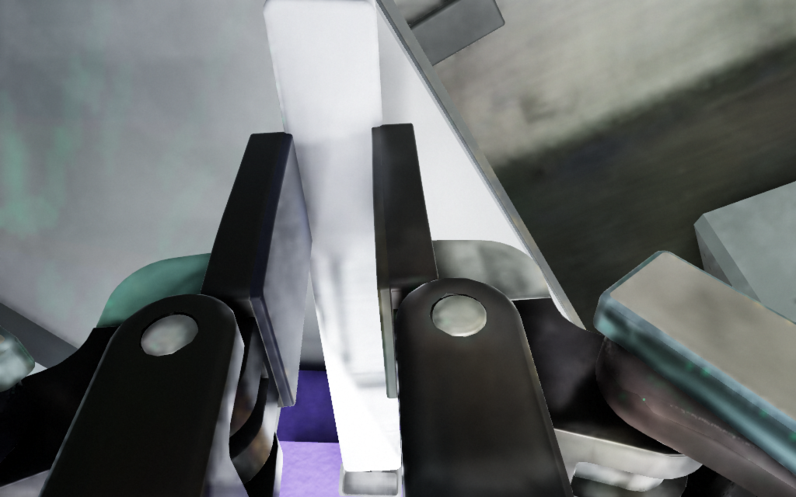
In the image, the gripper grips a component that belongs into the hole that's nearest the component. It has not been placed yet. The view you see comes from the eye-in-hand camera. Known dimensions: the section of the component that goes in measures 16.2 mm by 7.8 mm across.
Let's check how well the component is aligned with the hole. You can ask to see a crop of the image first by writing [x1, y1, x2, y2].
[240, 297, 440, 497]
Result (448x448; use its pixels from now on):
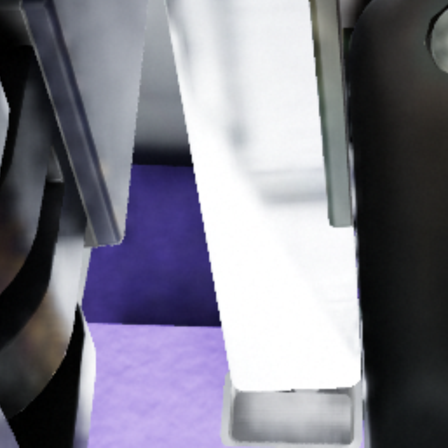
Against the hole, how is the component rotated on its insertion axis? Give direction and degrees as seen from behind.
Anticlockwise 5°
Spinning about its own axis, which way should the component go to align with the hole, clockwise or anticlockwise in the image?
It should go clockwise.
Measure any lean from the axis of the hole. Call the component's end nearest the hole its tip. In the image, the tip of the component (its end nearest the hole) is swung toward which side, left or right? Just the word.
right
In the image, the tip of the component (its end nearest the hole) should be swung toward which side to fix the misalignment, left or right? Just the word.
left
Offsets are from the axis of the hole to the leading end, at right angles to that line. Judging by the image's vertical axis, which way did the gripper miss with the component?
Up
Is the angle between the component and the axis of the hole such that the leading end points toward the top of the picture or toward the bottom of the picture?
Down
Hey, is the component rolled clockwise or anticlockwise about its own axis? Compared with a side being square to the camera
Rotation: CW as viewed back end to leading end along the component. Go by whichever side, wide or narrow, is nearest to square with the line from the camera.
Clockwise
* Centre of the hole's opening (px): x=292, y=409
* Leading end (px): x=299, y=364
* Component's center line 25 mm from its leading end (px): x=287, y=250
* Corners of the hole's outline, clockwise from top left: x=232, y=373, x=355, y=377, x=354, y=445, x=227, y=441
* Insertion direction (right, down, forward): [-0.05, 0.56, 0.83]
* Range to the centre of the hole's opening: 18.0 cm
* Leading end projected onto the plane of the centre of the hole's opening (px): x=297, y=392
